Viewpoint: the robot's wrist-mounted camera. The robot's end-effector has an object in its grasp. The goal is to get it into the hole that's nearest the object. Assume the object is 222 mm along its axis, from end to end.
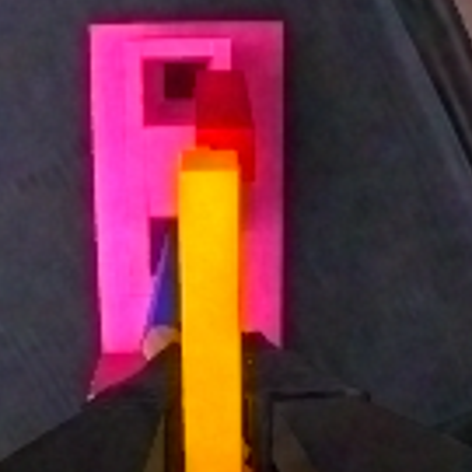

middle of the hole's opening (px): (177, 92)
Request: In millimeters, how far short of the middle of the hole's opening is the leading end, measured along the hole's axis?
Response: Unclear from nearly end-on: roughly 0 to 18 mm. A look from the side would help.
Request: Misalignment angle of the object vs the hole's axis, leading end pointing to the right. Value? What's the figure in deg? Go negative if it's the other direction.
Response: -1
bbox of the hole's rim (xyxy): [142, 57, 212, 127]
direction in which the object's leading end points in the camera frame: [-0.05, -0.49, 0.87]
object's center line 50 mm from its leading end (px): (223, 143)
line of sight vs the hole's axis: 5°
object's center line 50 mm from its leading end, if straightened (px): (220, 109)
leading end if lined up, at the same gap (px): (177, 93)
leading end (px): (219, 93)
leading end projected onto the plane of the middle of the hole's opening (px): (219, 93)
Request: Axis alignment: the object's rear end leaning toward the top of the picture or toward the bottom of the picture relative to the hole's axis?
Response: down
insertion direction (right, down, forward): [-0.03, -0.32, 0.95]
